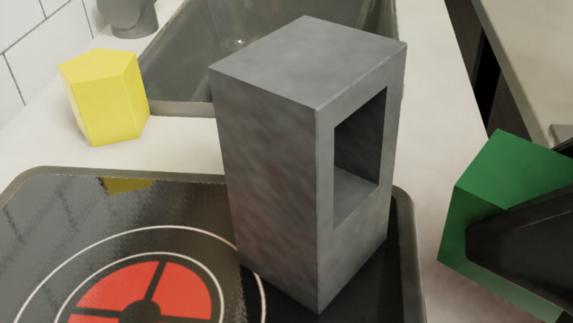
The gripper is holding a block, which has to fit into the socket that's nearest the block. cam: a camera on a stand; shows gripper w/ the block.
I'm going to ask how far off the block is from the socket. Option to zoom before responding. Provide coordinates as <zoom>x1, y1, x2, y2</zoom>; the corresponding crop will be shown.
<zoom>263, 0, 573, 310</zoom>
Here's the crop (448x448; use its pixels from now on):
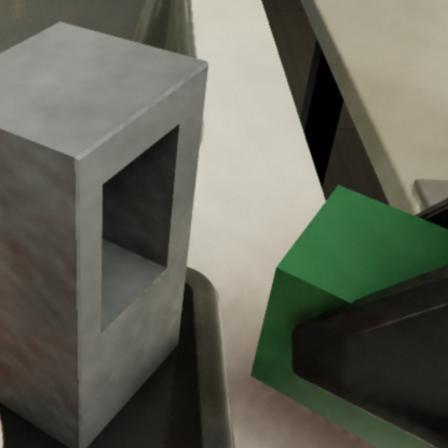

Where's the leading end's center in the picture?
[292, 285]

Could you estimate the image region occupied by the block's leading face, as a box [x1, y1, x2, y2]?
[250, 184, 338, 375]

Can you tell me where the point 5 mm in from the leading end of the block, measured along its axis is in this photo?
[314, 296]

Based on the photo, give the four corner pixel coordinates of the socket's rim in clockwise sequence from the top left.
[102, 184], [179, 123], [166, 267], [100, 333]

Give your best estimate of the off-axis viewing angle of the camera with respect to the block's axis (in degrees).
80.3

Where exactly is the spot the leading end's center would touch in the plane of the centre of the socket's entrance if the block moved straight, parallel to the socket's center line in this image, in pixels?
[172, 234]

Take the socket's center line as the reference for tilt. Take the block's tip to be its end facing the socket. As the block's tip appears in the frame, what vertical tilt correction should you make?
Tip tilted down

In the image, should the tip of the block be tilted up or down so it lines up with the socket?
down

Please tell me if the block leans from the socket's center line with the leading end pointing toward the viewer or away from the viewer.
Toward

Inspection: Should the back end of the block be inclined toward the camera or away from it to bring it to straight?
The back end should be inclined 2.4° toward the camera.

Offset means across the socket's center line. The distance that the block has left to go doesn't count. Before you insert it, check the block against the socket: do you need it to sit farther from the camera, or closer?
Closer

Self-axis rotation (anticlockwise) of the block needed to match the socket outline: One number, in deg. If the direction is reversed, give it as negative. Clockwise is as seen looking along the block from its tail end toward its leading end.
-9.3
